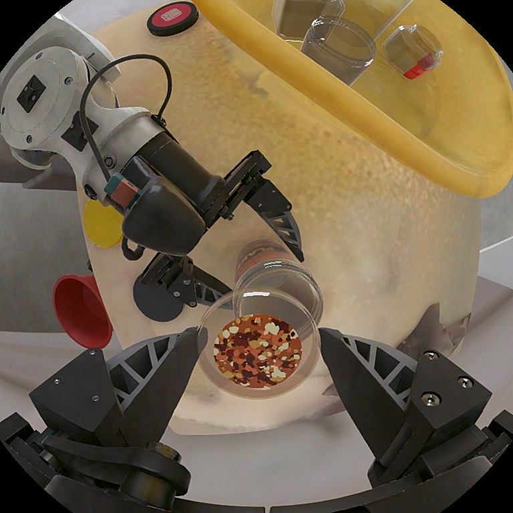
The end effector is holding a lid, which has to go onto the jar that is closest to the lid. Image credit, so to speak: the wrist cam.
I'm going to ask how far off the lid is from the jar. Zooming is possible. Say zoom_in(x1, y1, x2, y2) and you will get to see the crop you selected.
zoom_in(100, 190, 370, 460)
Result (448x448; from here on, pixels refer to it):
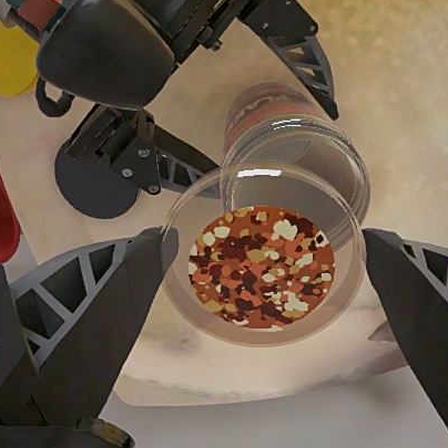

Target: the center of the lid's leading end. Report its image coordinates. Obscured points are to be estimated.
[261, 254]

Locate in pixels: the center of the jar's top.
[300, 206]

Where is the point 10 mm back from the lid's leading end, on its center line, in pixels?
[261, 269]

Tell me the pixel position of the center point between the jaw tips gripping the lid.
[261, 259]

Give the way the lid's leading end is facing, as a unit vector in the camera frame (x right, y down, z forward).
[0.00, -0.09, 1.00]

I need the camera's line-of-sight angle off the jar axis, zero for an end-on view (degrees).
29

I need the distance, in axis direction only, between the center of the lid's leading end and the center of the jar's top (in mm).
25

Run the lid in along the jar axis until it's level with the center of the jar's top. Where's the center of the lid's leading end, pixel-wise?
[257, 218]

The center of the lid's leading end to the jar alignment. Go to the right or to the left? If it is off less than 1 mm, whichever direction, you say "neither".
right

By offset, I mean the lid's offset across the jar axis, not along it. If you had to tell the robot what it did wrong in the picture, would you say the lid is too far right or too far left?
I'd say it's too far left.

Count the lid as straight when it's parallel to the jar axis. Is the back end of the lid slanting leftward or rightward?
It slants leftward.

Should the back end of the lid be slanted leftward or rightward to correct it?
It should be slanted rightward.

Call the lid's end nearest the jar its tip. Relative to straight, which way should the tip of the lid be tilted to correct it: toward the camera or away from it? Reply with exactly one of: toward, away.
toward

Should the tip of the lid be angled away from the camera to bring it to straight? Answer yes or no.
no

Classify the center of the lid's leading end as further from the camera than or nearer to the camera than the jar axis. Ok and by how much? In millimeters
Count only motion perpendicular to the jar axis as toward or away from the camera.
1 mm further
